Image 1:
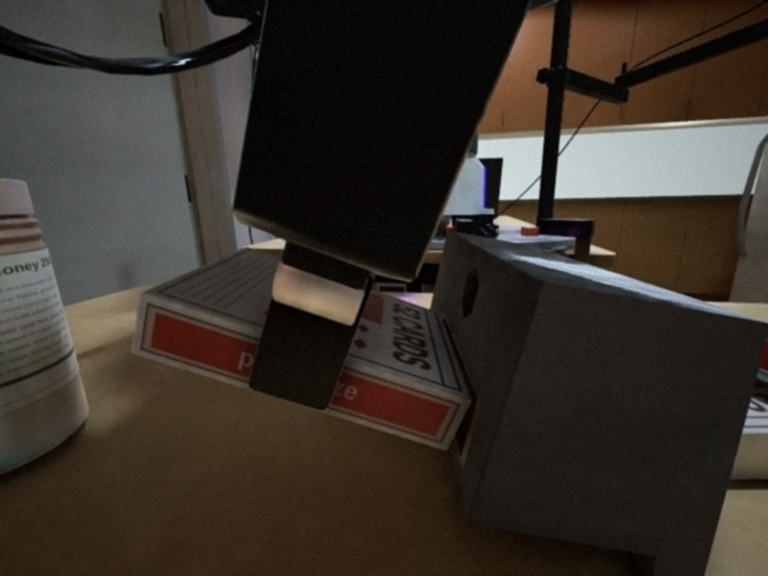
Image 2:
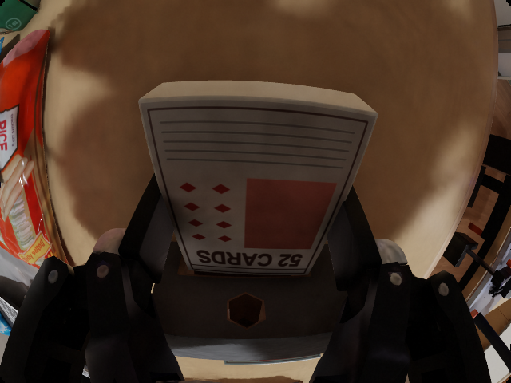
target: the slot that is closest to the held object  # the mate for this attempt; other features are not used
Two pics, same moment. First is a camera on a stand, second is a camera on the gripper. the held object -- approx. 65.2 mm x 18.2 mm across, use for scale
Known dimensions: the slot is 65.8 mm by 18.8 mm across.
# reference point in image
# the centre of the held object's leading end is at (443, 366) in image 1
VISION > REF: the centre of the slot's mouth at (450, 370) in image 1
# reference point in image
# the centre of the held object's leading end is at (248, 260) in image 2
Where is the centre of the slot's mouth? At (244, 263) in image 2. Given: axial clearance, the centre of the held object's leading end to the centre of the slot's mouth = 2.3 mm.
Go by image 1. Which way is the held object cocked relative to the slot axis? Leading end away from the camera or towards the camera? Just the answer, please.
Away

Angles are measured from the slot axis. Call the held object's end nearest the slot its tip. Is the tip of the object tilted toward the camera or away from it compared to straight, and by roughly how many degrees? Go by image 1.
Away from the camera, 5°

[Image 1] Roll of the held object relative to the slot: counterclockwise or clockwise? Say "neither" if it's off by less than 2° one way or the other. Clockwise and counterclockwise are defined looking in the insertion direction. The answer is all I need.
Clockwise

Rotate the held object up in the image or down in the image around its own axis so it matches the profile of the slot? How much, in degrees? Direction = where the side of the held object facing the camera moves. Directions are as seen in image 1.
Up, 3°

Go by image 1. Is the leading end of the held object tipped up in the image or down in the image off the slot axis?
Down

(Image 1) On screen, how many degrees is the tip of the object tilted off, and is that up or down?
8°, down

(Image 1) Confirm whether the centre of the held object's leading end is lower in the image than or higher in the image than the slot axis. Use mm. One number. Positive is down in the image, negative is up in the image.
-0.9

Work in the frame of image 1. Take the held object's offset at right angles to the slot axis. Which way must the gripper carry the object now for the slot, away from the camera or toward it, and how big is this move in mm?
Toward the camera, 2.0 mm.
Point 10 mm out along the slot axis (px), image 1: (422, 365)
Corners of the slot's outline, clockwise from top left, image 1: (443, 316), (477, 398), (460, 458), (434, 354)
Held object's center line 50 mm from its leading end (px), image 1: (312, 323)
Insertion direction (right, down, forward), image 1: [0.98, 0.18, 0.01]
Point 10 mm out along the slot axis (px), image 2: (245, 251)
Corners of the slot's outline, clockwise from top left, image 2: (189, 248), (298, 250), (305, 275), (183, 273)
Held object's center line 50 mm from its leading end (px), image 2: (253, 194)
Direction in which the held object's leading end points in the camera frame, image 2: [-0.05, 0.74, 0.67]
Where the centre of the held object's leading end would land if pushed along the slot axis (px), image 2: (248, 263)
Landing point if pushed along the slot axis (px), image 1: (449, 367)

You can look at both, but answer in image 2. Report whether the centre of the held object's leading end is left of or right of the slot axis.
Right

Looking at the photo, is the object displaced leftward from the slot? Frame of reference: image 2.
No

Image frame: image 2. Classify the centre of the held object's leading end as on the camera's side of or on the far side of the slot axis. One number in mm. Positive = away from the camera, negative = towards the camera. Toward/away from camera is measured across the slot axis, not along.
0.2
